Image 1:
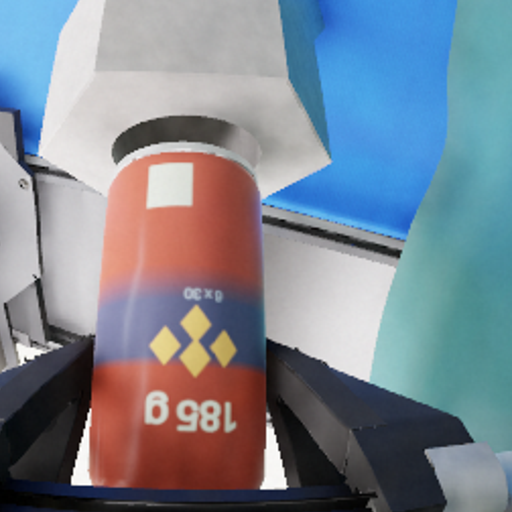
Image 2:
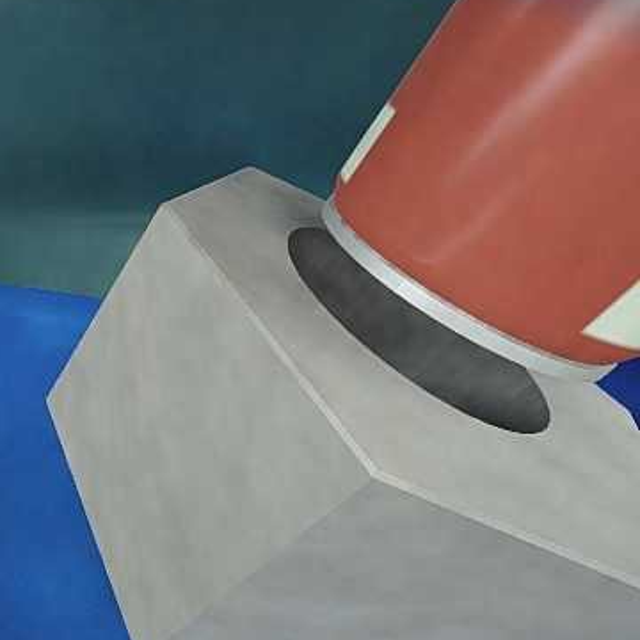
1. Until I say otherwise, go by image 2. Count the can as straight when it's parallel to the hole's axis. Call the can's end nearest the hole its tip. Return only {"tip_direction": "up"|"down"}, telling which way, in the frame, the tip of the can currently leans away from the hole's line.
{"tip_direction": "down"}

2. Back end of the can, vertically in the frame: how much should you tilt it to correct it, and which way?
4°, down

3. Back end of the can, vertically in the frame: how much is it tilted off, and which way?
4°, up
